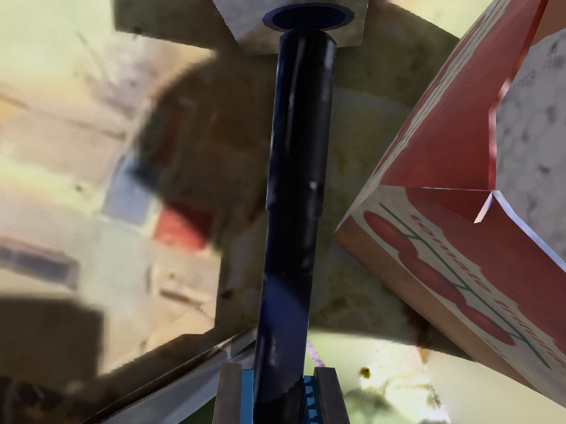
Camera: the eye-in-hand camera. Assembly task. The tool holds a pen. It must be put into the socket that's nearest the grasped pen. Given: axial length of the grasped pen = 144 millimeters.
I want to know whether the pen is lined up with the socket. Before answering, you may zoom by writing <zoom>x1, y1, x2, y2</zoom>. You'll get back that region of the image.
<zoom>170, 0, 440, 270</zoom>
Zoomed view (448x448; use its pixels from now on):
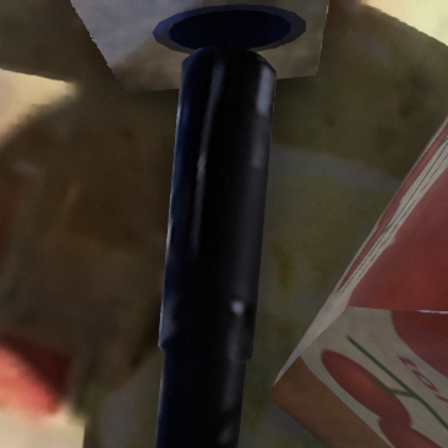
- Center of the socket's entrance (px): [229, 31]
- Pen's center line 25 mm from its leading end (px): [216, 201]
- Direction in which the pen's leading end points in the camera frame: [0.09, -1.00, 0.00]
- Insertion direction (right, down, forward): [-0.05, -1.00, -0.01]
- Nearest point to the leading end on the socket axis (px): [230, 41]
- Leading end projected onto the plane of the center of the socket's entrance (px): [229, 47]
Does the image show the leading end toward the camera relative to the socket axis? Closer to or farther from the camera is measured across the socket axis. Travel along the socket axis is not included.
No
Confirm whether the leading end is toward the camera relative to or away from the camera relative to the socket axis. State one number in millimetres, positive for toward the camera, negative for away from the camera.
-6.4
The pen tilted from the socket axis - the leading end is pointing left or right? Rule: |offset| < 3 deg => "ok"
Right
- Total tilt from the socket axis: 9 deg
